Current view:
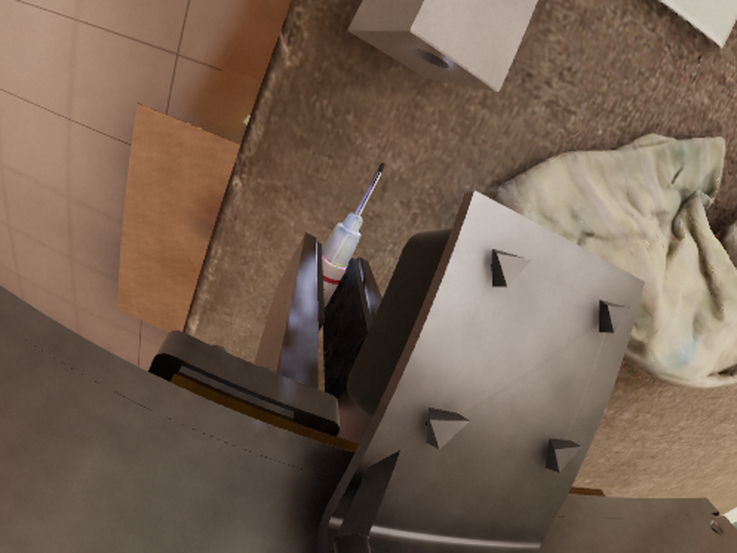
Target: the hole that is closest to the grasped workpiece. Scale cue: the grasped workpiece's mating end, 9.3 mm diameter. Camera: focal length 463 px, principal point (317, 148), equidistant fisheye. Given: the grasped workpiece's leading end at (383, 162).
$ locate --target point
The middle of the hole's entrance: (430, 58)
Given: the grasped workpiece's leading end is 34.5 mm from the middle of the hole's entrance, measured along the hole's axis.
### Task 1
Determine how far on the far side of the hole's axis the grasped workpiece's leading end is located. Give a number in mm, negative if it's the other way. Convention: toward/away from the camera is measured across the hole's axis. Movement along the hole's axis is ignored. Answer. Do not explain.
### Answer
10
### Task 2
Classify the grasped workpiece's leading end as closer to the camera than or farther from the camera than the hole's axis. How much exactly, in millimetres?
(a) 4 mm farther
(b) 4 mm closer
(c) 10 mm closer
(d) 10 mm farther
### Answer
d
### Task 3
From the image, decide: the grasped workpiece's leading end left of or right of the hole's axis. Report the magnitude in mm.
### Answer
Right, 1 mm
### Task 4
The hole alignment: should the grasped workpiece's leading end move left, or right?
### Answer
Left
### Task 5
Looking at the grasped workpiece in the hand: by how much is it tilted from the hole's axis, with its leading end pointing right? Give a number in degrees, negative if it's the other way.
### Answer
0
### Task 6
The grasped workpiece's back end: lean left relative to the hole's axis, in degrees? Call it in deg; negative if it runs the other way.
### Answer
0
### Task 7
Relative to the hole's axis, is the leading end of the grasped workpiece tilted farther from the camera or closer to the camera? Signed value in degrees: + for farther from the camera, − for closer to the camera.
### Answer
0
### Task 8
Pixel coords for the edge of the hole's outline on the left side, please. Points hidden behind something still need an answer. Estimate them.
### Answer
(411, 49)
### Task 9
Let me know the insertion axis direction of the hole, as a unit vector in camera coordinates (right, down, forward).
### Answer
[0.44, -0.89, -0.06]
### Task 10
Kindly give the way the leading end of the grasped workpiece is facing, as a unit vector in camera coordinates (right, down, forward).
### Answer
[0.45, -0.89, -0.06]
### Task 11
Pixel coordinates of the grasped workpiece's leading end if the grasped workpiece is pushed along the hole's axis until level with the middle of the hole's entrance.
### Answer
(431, 66)
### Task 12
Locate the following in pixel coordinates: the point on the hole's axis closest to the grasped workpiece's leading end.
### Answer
(379, 161)
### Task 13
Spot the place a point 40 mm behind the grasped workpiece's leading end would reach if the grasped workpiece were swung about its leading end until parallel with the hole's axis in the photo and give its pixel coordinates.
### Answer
(327, 271)
